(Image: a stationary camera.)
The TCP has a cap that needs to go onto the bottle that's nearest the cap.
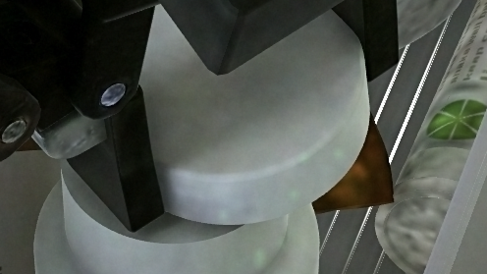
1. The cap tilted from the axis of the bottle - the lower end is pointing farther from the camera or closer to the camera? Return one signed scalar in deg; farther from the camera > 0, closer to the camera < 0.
3

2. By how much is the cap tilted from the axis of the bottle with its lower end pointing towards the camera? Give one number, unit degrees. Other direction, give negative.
-3
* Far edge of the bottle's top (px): (174,68)
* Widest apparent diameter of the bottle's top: 229 px
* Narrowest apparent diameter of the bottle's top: 173 px
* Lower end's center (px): (238,118)
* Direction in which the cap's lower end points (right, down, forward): [0.08, 0.60, 0.79]
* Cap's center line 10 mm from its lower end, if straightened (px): (238,81)
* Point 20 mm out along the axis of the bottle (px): (172,79)
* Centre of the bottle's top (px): (174,154)
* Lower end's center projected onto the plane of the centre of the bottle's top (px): (238,132)

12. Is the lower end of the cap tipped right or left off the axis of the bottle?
Right

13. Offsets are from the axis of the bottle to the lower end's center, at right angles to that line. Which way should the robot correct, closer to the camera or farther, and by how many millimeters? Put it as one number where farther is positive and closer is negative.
-5 mm
